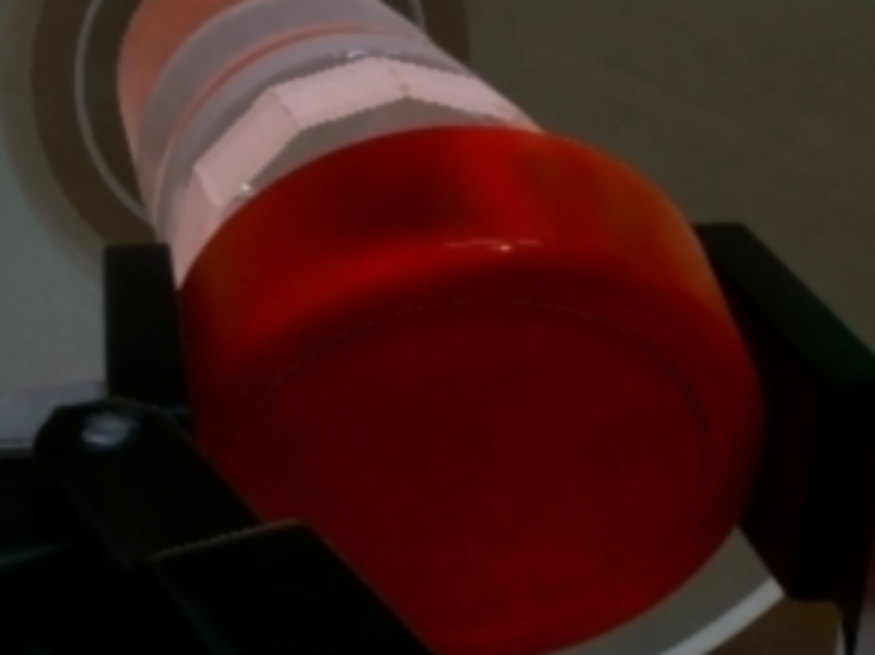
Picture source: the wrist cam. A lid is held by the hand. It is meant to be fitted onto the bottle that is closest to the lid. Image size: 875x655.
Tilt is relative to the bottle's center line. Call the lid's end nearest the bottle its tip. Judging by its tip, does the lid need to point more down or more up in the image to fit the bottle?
down
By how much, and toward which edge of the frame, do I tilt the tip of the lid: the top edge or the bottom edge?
18.3° toward the bottom edge
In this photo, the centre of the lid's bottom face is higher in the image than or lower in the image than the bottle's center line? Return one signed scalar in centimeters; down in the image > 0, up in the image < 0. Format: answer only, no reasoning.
0.0
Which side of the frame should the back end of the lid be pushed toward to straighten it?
Right
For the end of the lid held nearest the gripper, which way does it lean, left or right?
left
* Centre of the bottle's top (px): (401, 298)
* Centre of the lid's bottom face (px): (433, 350)
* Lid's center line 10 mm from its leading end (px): (449, 416)
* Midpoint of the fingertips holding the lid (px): (411, 303)
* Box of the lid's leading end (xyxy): [166, 123, 712, 536]
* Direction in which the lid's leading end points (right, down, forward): [0.03, -0.58, 0.81]
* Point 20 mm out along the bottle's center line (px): (449, 366)
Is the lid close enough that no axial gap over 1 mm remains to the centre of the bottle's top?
No
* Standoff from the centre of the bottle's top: 1.6 cm
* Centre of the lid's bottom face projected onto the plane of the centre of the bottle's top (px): (397, 298)
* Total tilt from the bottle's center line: 18.8°
